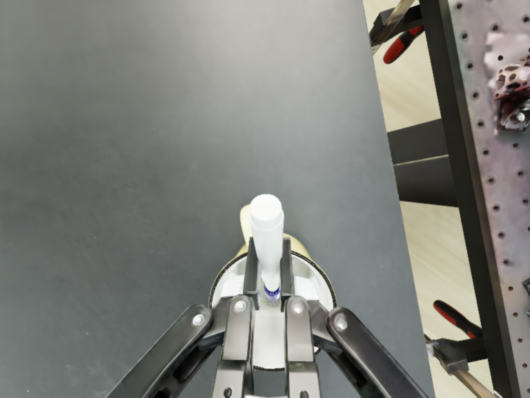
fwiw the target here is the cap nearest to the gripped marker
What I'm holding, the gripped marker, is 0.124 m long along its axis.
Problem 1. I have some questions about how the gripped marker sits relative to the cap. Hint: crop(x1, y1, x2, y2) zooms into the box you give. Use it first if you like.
crop(210, 240, 310, 340)
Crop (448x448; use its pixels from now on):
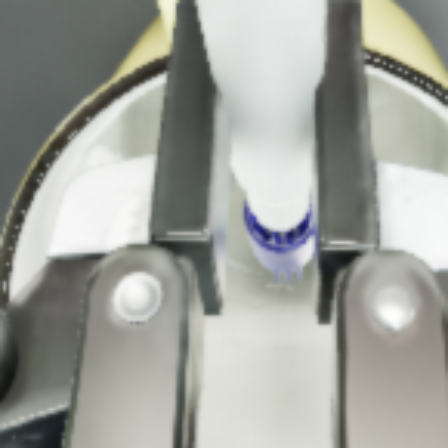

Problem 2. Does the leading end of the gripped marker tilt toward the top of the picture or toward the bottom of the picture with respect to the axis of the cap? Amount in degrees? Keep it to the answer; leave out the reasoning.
1° up

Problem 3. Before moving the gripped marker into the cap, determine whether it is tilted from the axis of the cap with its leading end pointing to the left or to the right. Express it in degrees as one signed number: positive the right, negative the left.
0

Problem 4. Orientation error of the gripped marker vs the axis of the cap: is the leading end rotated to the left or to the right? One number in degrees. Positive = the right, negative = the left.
0

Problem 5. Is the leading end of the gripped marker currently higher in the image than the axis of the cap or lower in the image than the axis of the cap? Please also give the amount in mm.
2 mm lower

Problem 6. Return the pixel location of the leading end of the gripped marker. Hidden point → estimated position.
(279,198)

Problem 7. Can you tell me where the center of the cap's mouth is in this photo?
(280,212)

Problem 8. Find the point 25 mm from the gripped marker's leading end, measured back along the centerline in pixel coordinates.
(276,163)

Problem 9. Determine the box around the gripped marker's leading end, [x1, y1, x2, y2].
[249, 167, 309, 230]

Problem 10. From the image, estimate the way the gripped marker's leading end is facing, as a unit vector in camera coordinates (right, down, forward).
[0.05, 0.58, 0.81]

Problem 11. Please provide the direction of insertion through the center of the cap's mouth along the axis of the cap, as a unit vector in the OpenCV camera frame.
[0.05, 0.59, 0.81]

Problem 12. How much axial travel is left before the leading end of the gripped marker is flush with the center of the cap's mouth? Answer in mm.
Unclear when looking along the axis: probably 10 to 33 mm. A side view would help.

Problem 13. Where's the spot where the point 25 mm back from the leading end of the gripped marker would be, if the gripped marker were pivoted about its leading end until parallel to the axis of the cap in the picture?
(275,161)

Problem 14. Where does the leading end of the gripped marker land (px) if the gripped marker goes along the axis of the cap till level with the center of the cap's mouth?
(281,221)
